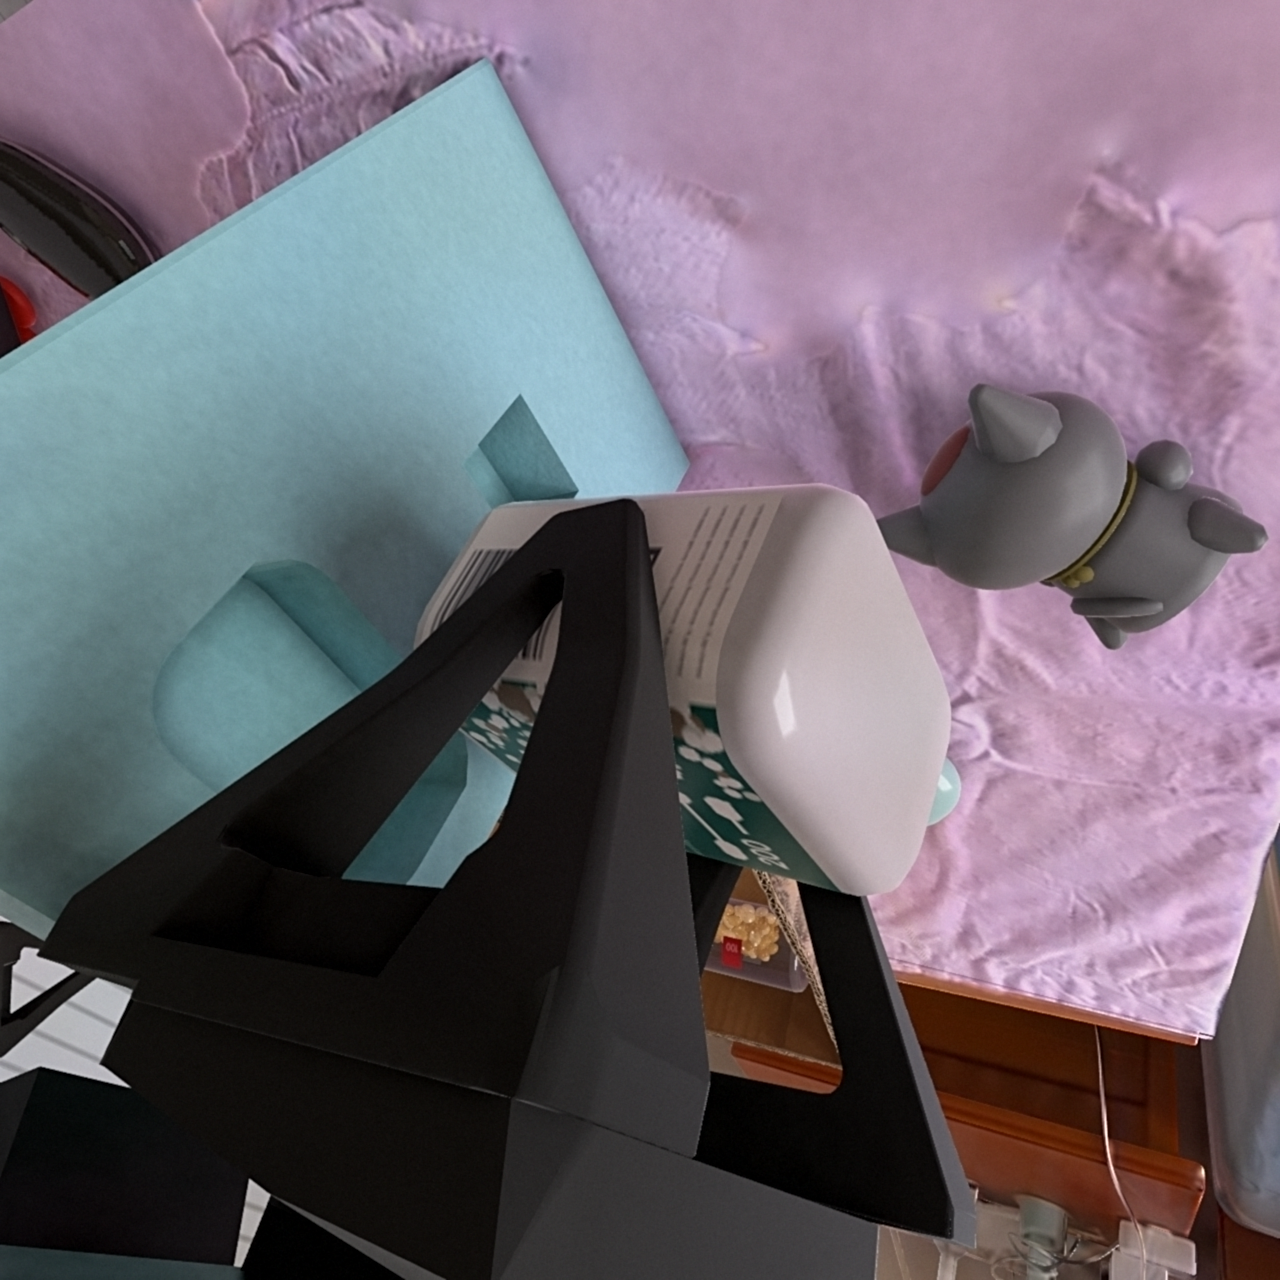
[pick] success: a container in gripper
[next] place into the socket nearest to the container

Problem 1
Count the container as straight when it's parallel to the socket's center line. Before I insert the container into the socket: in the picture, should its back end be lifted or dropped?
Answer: Lifted
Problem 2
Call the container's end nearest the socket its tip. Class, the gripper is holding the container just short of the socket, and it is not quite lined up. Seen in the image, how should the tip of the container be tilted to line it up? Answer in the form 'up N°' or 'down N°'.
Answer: down 7°
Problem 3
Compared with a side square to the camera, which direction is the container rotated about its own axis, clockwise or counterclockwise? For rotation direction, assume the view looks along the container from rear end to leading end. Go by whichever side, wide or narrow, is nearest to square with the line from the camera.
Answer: Clockwise
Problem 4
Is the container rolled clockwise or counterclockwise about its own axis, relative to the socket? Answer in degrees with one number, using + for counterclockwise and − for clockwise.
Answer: 9
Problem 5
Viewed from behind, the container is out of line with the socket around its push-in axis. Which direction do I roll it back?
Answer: Clockwise
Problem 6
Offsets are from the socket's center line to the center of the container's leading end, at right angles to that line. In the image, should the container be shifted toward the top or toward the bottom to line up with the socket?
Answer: Toward the bottom
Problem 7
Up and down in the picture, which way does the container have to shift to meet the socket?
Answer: Down
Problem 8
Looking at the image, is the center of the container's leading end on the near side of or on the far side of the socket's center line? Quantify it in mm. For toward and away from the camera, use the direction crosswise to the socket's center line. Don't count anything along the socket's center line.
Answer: 23.7 mm to the far side
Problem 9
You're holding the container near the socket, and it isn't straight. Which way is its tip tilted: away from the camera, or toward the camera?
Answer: away
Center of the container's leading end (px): [559, 672]
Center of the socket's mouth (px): [337, 735]
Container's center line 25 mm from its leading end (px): [668, 685]
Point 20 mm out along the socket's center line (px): [410, 736]
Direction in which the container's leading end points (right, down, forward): [-0.79, -0.06, 0.62]
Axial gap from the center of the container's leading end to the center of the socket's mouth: 33.2 mm
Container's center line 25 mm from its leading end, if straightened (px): [673, 666]
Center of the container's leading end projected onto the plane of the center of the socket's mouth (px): [436, 679]
